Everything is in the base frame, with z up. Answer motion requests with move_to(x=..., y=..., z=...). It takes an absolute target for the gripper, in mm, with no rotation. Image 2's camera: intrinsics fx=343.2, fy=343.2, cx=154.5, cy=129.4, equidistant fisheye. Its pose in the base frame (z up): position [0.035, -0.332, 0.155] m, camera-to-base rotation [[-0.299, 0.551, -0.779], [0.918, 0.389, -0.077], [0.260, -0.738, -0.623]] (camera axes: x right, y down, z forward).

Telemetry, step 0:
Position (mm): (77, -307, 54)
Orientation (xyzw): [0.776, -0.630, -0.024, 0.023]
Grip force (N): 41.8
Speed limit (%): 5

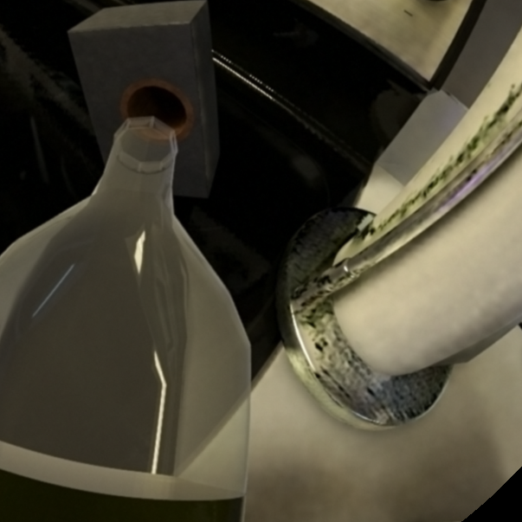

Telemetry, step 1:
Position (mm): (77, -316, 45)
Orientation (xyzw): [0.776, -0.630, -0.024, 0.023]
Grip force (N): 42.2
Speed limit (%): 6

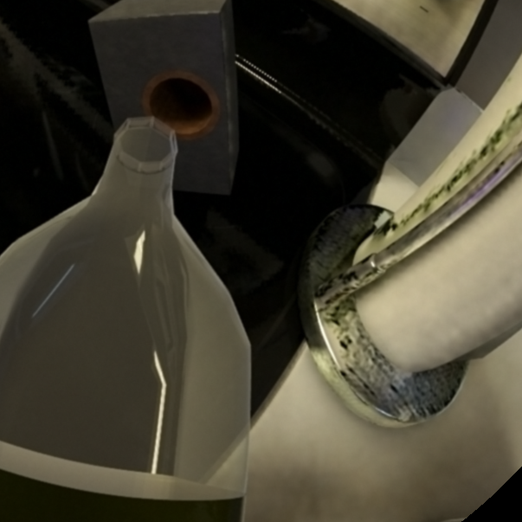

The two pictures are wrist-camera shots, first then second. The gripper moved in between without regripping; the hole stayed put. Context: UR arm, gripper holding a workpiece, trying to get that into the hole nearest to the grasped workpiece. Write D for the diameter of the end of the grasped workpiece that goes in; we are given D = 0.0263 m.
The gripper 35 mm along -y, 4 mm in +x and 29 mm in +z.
move_to(x=81, y=-351, z=74)
